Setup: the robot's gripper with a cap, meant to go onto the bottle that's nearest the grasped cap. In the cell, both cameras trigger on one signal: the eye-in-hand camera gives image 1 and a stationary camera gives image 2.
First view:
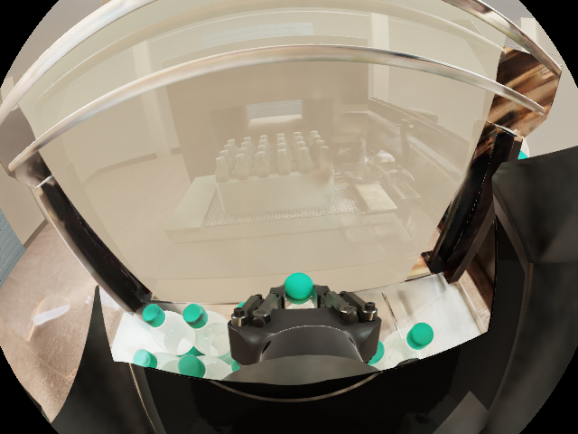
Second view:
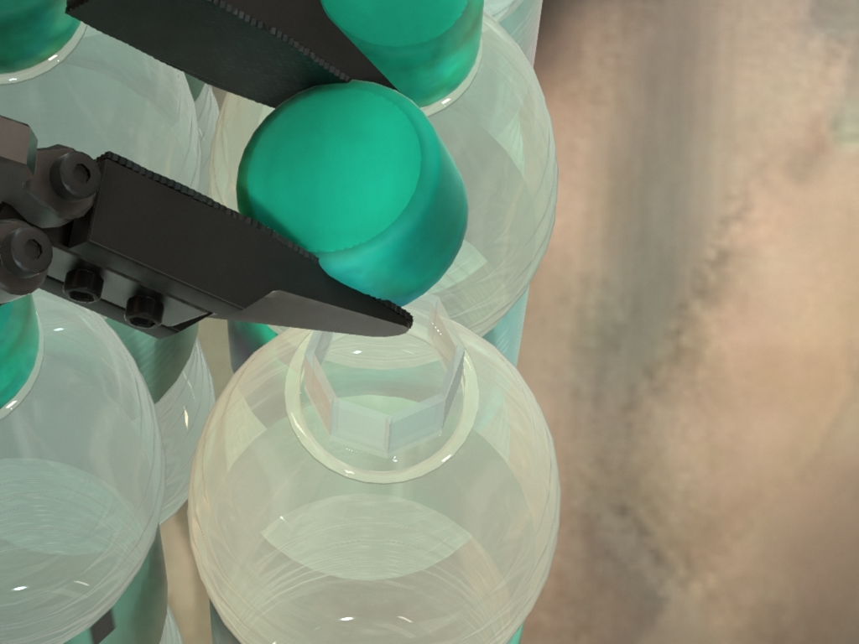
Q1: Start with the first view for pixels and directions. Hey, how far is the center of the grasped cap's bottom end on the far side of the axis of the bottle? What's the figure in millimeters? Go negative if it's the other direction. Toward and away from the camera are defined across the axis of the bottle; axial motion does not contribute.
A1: -4.1

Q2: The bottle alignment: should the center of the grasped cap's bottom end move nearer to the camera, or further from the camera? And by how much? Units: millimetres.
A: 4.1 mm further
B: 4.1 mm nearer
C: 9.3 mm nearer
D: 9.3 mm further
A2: A

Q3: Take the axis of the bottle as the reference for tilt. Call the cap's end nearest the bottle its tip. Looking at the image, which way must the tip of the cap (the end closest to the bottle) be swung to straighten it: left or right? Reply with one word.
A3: right

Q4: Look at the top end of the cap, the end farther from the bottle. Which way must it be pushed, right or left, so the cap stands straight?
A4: Left

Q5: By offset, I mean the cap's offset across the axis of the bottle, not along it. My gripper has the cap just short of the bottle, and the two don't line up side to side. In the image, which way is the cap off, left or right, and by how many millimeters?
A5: Left, 3.2 mm

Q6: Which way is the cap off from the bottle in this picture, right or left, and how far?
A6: Left, 3.2 mm

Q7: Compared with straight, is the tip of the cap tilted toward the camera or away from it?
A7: The tip is tilted 17.0° away from the camera.
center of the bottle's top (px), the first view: (301, 304)
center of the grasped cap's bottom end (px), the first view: (298, 290)
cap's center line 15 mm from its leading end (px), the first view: (298, 286)
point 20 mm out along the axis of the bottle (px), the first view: (301, 295)
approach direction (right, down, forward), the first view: [0.07, 0.79, 0.60]
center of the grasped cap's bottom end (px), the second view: (367, 222)
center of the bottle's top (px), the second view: (384, 350)
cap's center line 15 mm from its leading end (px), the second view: (338, 177)
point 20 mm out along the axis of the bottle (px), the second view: (388, 295)
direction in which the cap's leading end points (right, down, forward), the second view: [0.26, 0.39, 0.89]
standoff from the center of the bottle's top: 37.0 mm
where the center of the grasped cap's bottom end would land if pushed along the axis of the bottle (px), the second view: (362, 328)
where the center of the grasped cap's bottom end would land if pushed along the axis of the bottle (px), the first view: (299, 307)
